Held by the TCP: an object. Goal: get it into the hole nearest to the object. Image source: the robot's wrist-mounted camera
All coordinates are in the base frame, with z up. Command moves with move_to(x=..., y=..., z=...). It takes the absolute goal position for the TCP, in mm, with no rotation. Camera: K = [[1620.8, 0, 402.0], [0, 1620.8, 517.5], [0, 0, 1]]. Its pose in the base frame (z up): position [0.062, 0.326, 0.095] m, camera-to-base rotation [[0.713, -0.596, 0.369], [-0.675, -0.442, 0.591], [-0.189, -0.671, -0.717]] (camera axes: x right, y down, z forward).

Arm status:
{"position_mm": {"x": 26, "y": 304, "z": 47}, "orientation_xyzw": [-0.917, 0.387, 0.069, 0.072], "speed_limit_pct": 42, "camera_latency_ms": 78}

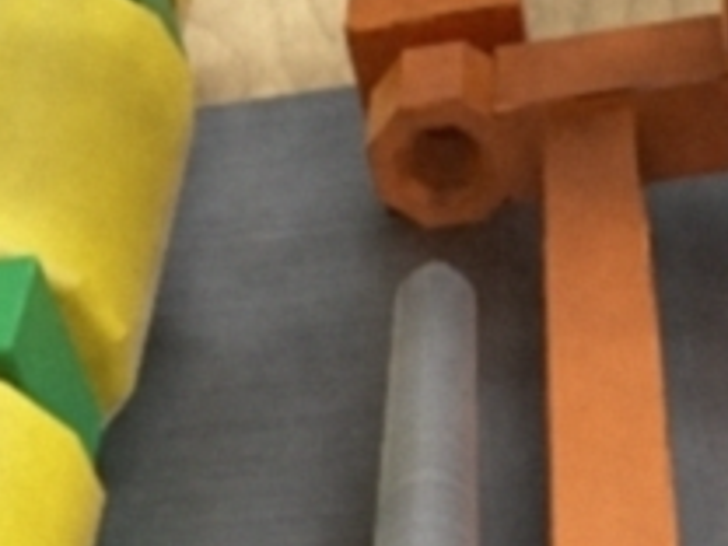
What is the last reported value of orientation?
[-0.917, 0.387, 0.069, 0.072]
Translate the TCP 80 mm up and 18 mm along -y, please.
move_to(x=26, y=286, z=127)
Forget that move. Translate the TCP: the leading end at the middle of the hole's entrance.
move_to(x=40, y=318, z=43)
